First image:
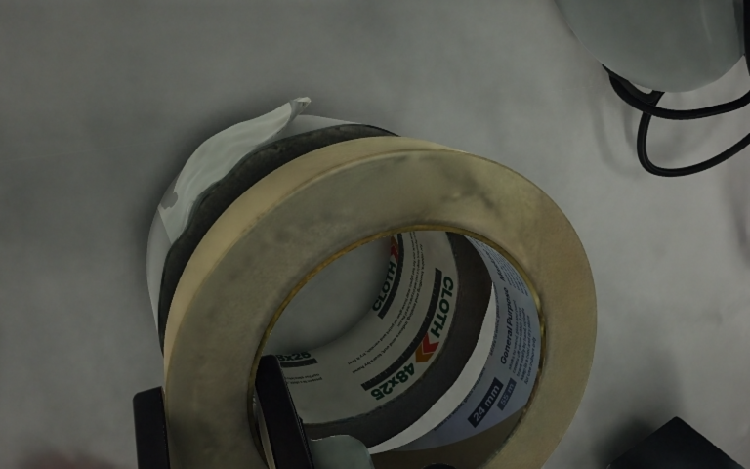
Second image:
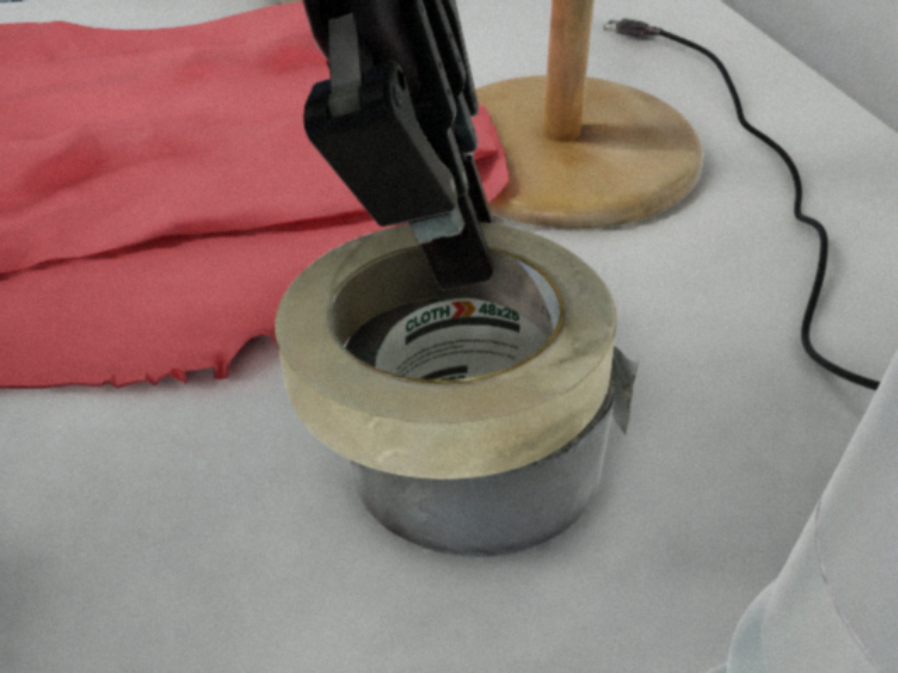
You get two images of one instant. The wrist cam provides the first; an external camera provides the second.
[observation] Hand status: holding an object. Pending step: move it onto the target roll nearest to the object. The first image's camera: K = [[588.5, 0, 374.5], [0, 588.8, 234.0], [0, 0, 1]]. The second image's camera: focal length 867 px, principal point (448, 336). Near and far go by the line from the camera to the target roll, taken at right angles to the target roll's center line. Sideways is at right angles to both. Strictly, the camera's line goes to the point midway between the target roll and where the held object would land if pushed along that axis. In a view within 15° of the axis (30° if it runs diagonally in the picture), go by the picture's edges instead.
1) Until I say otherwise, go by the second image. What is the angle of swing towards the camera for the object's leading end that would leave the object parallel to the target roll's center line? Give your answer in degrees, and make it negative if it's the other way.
-4
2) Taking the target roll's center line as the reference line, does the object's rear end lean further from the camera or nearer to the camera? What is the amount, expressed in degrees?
further, 4 deg
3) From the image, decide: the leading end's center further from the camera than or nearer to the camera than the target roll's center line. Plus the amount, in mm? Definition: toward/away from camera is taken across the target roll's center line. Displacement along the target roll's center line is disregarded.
nearer, 4.9 mm
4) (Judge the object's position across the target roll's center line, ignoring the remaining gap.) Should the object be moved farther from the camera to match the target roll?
Yes
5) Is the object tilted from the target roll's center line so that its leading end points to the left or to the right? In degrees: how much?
0 deg
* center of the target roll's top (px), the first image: (345, 304)
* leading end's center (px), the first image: (377, 337)
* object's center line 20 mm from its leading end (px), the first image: (403, 370)
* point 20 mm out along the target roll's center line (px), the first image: (373, 331)
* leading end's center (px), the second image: (447, 360)
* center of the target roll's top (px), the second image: (477, 362)
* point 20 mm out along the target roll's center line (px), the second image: (477, 321)
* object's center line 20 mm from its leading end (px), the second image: (446, 316)
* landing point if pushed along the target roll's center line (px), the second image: (447, 371)
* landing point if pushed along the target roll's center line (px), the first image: (369, 330)
